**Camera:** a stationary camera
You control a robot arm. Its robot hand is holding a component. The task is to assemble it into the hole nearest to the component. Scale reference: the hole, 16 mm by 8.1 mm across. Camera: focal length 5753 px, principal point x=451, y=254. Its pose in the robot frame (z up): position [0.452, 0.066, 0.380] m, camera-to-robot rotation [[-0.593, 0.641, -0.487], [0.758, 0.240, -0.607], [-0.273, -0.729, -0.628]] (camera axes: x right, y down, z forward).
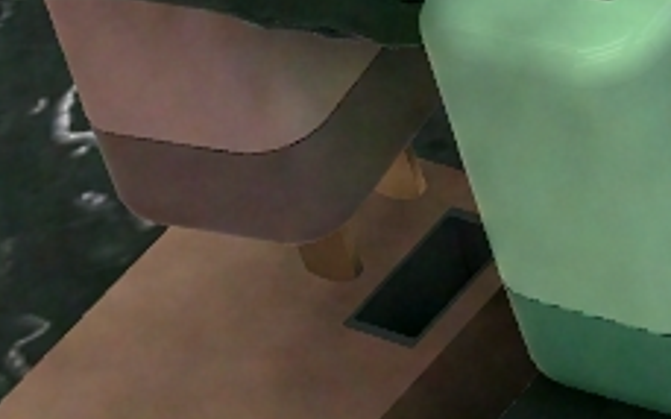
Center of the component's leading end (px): x=369, y=235
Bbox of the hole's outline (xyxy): [352, 215, 511, 339]
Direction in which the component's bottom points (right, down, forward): [0.27, 0.75, 0.60]
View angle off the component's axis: 53.2°
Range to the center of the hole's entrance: 56.8 cm
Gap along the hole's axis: 3.0 mm
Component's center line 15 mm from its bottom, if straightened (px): x=326, y=123
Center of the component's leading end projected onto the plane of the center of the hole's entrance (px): x=377, y=257
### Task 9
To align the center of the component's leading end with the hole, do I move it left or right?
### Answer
Right
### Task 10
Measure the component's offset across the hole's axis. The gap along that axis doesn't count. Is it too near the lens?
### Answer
No
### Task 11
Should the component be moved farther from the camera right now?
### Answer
No
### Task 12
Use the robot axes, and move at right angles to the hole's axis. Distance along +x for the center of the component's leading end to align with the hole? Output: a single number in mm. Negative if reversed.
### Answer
0.2
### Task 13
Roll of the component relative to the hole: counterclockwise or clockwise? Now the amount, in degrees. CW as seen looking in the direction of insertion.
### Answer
Counterclockwise, 8.4°
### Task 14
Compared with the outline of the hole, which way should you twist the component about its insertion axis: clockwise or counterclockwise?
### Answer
Twist it clockwise.
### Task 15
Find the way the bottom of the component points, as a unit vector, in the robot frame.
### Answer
[0.03, 0.01, -1.00]
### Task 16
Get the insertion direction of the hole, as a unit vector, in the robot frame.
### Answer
[0.00, 0.00, -1.00]
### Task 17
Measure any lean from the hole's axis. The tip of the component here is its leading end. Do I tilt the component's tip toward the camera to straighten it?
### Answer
No.
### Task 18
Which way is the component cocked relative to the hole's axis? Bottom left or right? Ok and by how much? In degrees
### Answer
Left, 0.8°
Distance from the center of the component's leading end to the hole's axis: 7.3 mm
